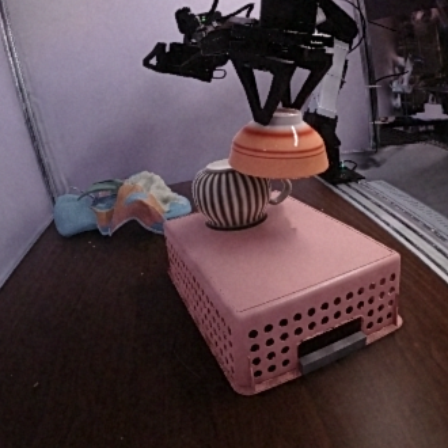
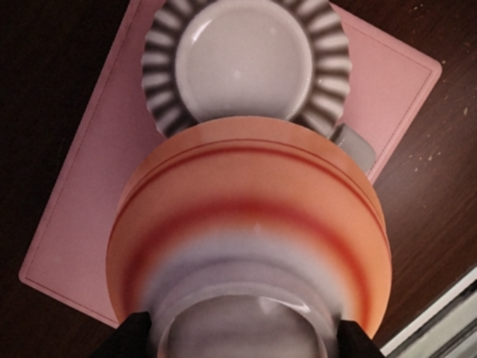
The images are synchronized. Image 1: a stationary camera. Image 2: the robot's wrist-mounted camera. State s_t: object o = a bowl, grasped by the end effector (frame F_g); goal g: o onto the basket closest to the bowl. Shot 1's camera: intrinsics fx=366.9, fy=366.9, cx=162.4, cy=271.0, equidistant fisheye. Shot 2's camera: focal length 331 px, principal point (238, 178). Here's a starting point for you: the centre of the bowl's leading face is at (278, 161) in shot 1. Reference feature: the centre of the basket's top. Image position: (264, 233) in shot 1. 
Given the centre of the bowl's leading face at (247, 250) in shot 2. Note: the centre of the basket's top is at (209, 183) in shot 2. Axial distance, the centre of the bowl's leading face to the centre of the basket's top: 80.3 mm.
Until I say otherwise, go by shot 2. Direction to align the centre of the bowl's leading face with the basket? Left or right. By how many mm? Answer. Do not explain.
left, 27 mm

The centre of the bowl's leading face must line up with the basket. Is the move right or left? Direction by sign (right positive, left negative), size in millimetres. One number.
-27

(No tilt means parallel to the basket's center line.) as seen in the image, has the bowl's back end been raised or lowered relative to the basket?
it's been lowered.

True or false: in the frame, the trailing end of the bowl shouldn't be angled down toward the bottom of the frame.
True
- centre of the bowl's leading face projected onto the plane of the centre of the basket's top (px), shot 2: (250, 202)
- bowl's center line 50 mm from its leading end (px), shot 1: (277, 119)
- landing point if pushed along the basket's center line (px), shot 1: (284, 226)

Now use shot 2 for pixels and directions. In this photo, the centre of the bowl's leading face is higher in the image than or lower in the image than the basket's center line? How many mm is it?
lower, 12 mm

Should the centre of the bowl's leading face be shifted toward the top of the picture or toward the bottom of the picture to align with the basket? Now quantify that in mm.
up, 12 mm
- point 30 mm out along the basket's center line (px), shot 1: (261, 209)
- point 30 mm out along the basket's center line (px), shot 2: (202, 194)
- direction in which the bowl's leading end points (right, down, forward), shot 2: [0.05, -0.32, 0.95]

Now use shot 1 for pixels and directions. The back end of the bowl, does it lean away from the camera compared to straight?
No

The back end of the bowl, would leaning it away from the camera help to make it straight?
Yes
